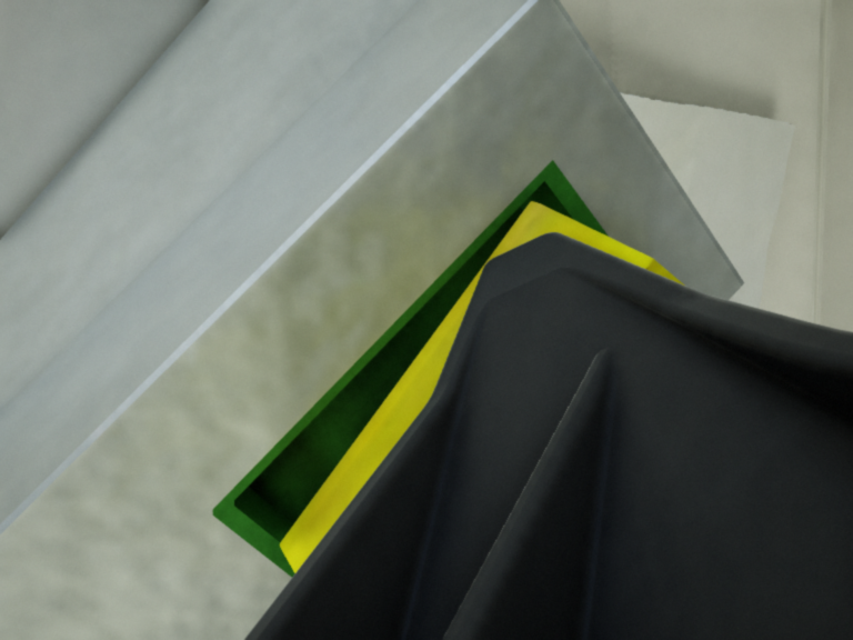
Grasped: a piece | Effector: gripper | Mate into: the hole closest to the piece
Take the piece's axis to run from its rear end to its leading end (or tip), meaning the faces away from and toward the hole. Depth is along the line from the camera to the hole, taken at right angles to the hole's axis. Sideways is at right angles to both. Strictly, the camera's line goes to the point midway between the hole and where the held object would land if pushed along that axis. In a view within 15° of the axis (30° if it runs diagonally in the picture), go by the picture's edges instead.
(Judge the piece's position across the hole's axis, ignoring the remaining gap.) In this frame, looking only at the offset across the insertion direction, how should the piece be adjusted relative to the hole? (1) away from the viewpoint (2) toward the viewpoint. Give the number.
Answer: 2

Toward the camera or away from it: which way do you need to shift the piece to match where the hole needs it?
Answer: Toward

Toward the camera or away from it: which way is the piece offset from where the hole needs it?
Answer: Away

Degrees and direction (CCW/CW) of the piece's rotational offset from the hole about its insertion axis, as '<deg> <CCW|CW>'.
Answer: 9 CCW

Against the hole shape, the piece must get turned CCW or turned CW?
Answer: CW
